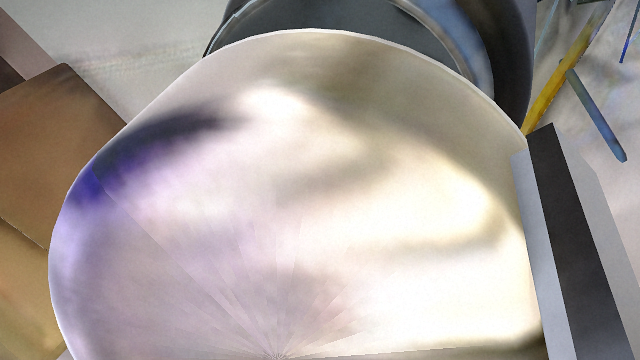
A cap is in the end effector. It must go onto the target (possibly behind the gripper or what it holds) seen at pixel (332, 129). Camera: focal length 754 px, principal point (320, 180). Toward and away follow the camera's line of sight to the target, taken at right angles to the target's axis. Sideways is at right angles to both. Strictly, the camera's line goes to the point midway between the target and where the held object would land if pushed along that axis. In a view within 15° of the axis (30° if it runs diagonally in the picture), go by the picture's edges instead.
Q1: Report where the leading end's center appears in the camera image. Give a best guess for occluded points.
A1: (334, 237)

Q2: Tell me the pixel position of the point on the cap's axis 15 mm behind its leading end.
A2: (306, 297)

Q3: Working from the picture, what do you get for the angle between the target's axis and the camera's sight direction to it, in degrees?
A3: 26 degrees

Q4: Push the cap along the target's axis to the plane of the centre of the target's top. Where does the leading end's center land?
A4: (376, 153)

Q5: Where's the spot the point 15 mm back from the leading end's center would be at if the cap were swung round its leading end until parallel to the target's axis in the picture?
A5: (307, 289)

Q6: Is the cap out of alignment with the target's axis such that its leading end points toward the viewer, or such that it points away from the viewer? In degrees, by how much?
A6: toward, 6 degrees
